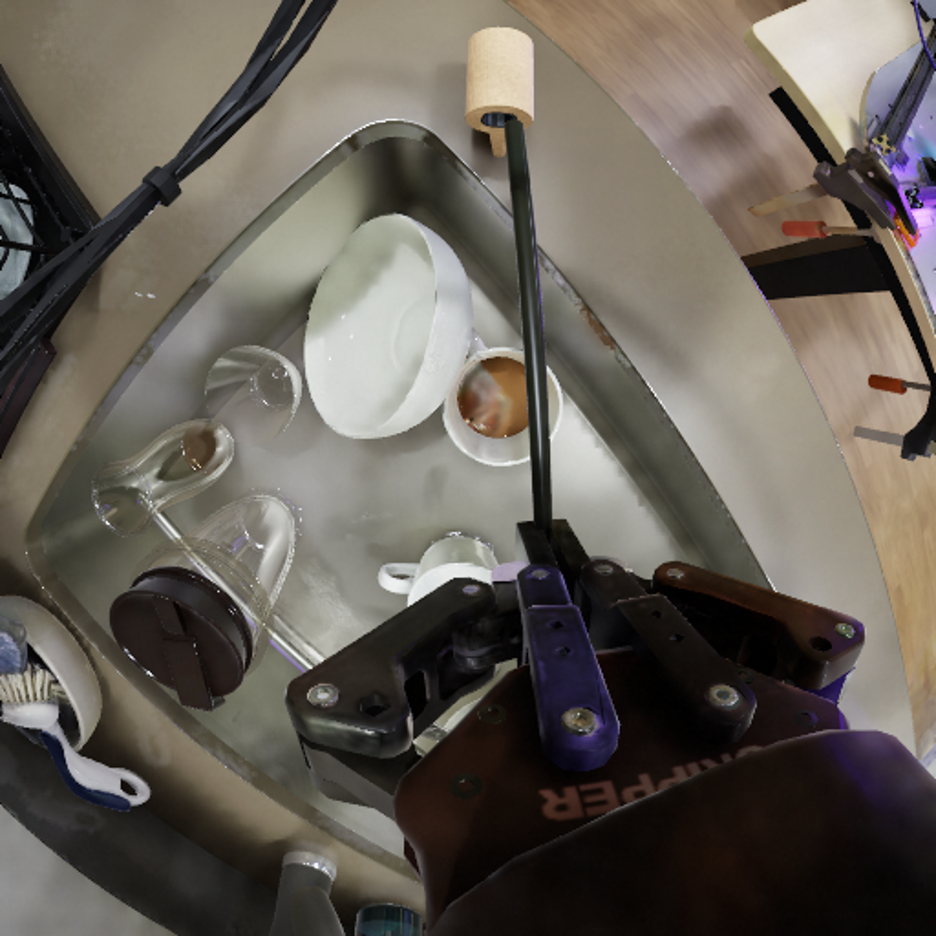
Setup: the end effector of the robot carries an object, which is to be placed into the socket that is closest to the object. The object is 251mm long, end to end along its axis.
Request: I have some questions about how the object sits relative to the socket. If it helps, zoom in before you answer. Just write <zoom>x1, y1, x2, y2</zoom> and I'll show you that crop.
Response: <zoom>390, 110, 580, 300</zoom>
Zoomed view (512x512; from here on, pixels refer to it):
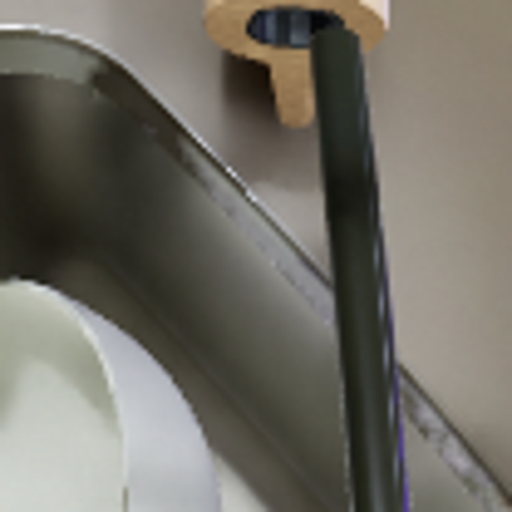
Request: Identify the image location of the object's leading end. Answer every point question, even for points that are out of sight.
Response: (333, 39)
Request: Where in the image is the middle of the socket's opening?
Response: (295, 28)
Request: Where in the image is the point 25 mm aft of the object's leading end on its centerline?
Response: (348, 167)
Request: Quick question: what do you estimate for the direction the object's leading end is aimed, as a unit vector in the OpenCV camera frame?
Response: [-0.04, -1.00, 0.00]
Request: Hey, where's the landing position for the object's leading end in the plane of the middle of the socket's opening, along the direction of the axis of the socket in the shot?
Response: (334, 1)
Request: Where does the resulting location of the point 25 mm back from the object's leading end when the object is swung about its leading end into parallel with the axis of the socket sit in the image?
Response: (331, 184)
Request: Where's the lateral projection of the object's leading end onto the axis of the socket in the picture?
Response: (294, 65)
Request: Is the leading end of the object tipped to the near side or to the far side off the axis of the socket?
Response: Far side
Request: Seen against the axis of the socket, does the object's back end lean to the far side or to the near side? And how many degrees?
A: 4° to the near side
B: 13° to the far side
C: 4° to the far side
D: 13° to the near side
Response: D
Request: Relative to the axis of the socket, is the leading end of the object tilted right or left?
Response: Left
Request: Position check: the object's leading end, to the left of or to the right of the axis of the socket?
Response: Right
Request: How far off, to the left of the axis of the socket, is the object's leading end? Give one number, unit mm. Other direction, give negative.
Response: -6
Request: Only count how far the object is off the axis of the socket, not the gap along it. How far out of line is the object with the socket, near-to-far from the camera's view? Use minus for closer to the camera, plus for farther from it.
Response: -10 mm
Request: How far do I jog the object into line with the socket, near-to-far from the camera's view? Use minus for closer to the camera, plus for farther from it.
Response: +10 mm
